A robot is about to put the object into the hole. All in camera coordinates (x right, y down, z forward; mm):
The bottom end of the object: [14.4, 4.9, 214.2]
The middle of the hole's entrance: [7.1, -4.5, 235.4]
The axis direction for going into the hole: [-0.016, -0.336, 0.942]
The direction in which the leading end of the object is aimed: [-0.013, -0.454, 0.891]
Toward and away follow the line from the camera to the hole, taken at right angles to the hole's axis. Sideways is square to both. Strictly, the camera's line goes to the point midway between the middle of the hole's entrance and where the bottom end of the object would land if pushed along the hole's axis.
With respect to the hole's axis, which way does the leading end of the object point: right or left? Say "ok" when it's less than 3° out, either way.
ok
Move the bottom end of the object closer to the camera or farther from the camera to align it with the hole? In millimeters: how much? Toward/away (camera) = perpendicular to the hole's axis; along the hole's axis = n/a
3.0 mm closer
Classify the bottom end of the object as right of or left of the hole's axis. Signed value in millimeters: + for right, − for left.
6.5
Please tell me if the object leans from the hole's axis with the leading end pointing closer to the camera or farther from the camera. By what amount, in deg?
7° closer
